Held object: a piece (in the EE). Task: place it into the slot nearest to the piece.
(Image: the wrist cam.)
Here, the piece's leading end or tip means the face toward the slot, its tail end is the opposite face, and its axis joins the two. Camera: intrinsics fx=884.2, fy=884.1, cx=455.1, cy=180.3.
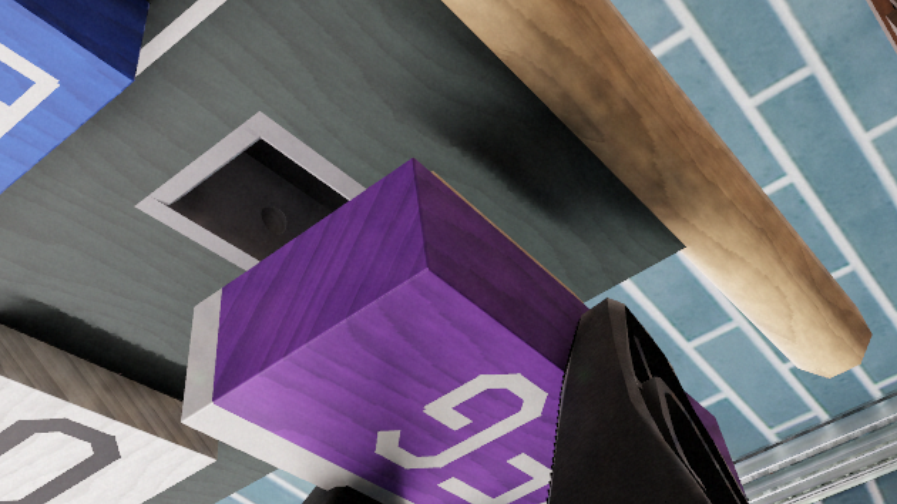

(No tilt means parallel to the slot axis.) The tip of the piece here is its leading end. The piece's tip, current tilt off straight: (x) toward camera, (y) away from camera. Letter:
y
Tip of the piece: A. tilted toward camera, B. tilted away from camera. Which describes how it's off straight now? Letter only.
B
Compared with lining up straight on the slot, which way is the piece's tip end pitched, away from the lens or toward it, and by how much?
Away from the lens, 3°
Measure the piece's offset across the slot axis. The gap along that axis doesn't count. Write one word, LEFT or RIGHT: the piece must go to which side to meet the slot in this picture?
LEFT
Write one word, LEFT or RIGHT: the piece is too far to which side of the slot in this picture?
RIGHT
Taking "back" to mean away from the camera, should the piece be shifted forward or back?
back
